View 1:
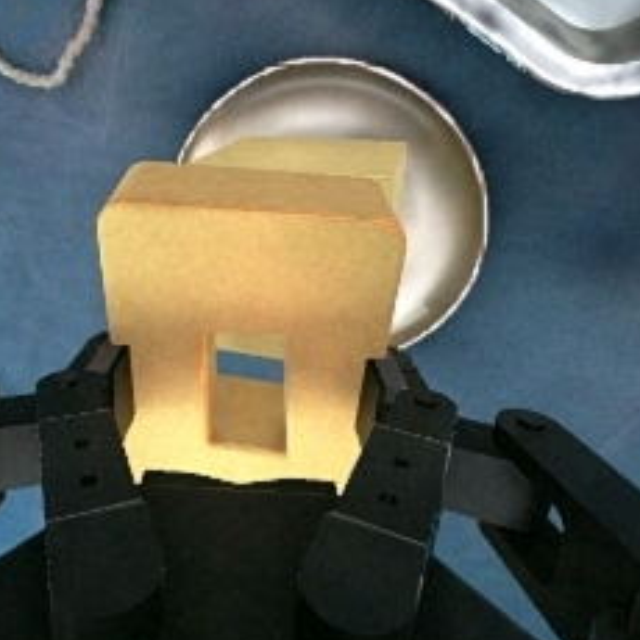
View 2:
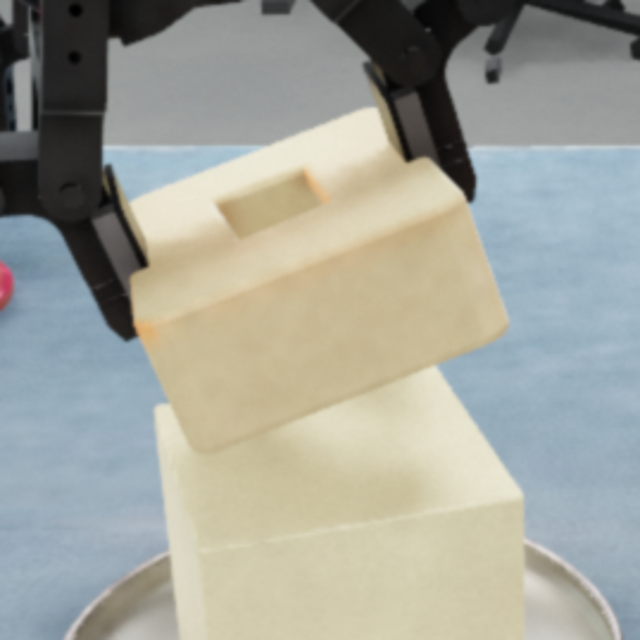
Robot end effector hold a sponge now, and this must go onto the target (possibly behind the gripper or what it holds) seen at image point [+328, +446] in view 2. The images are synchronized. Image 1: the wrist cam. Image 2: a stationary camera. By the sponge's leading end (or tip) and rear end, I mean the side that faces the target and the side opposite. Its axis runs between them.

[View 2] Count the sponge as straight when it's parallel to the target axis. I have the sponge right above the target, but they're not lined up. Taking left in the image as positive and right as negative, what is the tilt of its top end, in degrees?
17.7°
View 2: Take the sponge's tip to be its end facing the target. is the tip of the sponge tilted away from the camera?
no
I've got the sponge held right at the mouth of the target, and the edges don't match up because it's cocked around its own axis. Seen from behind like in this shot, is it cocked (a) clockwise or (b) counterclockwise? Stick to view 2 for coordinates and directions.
a
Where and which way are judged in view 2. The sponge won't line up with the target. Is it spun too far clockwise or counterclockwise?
It's spun 4.2° too far clockwise.
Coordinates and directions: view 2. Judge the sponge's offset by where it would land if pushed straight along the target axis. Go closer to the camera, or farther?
Closer.
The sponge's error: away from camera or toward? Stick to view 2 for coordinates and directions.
Away from the camera.
